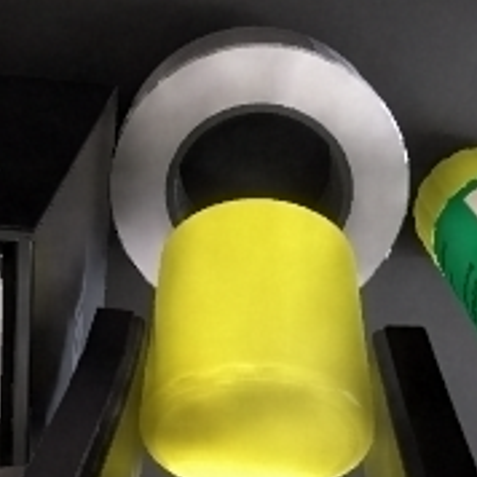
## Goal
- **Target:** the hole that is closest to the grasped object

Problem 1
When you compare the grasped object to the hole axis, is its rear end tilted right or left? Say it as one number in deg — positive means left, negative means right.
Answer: 5
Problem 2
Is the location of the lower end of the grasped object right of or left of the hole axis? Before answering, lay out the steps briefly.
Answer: Leading end at (257, 269), hole at (259, 194)
Gap along the axis ≈ 30.2 mm
Pushed straight in, it lands at (249, 197)
Its miss has a component of 9.9 px left
Scale that way ≈ 5.05 px/mm
Offset = 9.9 / 5.05 = 2.0 mm
=> left
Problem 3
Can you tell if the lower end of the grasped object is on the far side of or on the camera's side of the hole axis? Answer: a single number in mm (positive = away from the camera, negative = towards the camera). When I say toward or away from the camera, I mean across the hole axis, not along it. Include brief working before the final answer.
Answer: Leading end at (257, 269), hole at (259, 194)
Gap along the axis ≈ 30.2 mm
Pushed straight in, it lands at (249, 197)
Its miss has a component of 2.6 px away from the camera
Scale that way ≈ 4.7 px/mm
Offset = 2.6 / 4.7 = 0.6 mm
=> 0.6
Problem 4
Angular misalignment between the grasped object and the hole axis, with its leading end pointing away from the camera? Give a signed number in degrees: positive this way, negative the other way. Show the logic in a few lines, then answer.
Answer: Leading end at (257, 269)
20 mm back along its center line: (256, 379)
If it were straight, that would be at (264, 339)
The difference has a component of 44.8 px away from the camera
At about 6.39 px/mm, that's 44.8 / 6.39 = 7.0 mm
Its rear end leans asin(7.0 / 20) = 20° that way, so its leading end points towards the camera
=> -20
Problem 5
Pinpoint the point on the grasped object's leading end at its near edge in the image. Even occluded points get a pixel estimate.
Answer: (244, 198)
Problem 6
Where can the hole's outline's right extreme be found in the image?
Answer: (343, 183)
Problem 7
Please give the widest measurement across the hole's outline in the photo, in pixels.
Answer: 170
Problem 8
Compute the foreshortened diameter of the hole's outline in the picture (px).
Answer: 157
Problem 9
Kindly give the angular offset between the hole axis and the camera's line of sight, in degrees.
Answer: 22
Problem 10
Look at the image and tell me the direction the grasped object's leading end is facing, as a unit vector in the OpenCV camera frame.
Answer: [0.03, -0.63, 0.78]
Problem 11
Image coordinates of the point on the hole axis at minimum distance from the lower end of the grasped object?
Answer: (269, 264)
